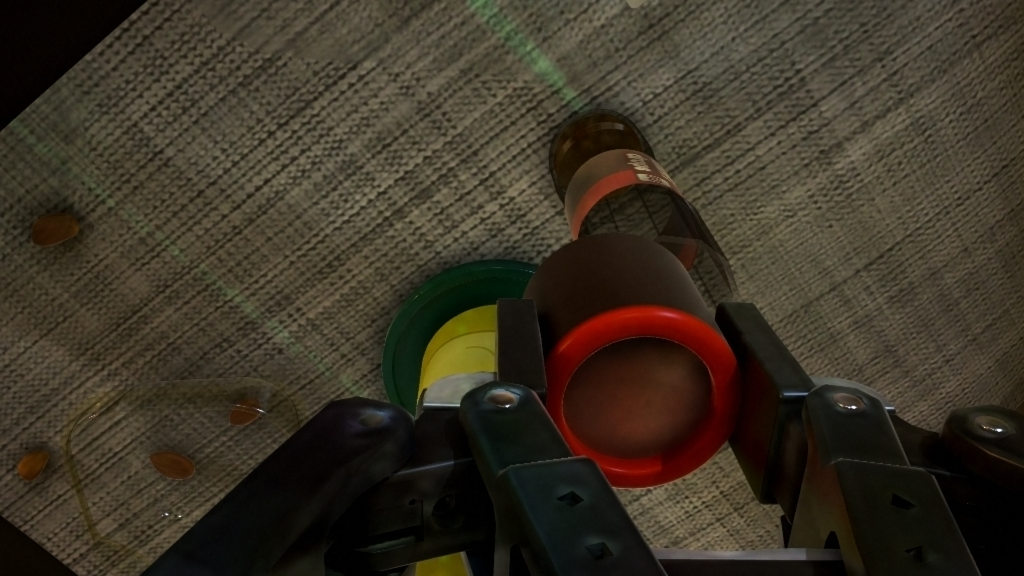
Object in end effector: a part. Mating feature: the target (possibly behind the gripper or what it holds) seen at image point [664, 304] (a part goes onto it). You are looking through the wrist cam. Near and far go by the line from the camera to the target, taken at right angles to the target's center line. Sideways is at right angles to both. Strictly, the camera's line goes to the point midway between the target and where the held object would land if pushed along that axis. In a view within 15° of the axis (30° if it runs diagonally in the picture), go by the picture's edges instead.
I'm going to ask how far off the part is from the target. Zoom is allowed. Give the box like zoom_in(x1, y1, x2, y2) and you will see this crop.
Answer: zoom_in(420, 60, 890, 530)
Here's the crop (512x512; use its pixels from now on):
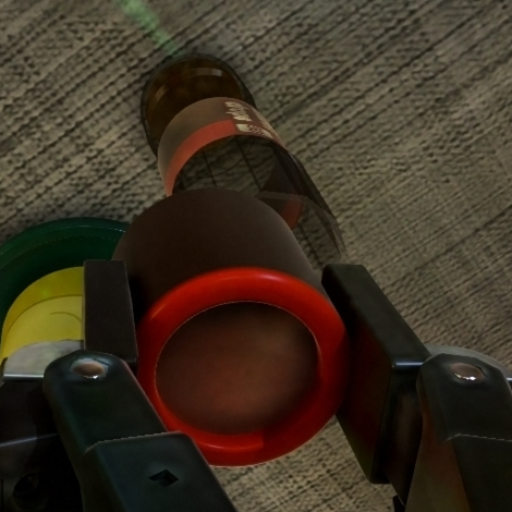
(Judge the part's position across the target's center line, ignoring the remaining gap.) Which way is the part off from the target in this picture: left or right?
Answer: left
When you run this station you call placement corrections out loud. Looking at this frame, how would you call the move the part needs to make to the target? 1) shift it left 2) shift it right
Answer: 2
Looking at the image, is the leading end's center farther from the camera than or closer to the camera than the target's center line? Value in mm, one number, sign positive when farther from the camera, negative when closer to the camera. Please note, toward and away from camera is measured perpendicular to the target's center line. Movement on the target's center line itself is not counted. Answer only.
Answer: -5
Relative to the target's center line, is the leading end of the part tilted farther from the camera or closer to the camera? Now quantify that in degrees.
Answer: Farther, 1.1°
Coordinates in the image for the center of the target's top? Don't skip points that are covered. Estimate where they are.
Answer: [266, 265]
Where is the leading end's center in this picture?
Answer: [205, 278]
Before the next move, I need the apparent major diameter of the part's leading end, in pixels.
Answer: 194 px
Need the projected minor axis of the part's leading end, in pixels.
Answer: 172 px
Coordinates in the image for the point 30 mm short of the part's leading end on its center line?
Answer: [227, 357]
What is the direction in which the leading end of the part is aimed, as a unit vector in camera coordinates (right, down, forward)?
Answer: [-0.02, -0.42, 0.91]
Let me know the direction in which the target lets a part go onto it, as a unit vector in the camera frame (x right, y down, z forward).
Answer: [-0.03, -0.44, 0.90]
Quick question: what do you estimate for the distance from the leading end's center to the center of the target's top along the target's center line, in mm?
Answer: 5 mm
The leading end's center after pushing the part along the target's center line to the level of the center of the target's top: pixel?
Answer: [201, 266]
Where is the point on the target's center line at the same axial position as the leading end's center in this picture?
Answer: [271, 277]
